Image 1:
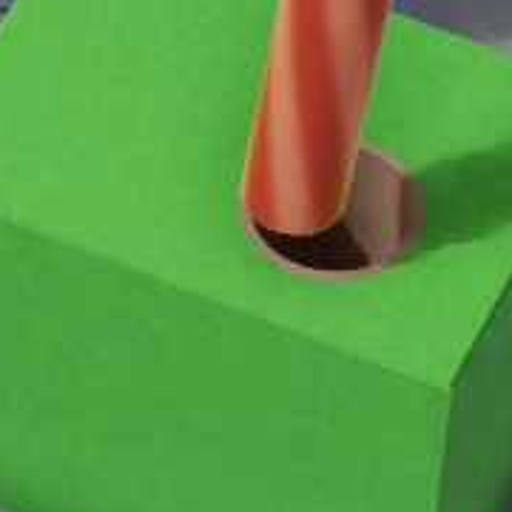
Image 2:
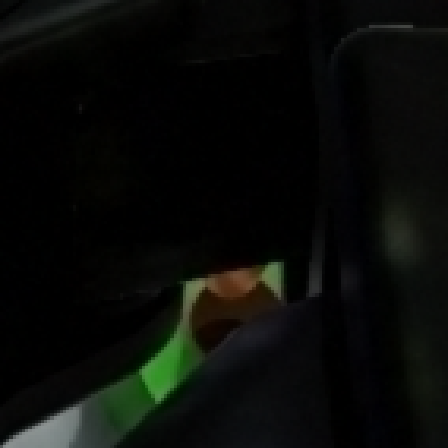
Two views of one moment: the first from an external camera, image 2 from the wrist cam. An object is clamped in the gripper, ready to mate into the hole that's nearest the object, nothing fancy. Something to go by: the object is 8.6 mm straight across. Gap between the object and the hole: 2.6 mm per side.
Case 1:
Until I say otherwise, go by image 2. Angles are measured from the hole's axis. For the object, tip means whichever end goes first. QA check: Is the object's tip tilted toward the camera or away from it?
The tip is tilted 9° away from the camera.

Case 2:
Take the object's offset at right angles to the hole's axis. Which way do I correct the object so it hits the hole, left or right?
right

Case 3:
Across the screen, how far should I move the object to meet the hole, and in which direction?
3 mm to the right

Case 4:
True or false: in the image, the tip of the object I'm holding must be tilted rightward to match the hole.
True

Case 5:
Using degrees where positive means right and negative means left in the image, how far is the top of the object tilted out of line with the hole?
4°

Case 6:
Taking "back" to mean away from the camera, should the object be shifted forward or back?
forward

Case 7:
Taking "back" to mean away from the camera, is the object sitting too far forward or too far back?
too far back

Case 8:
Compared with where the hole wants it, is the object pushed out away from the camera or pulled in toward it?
Pushed out
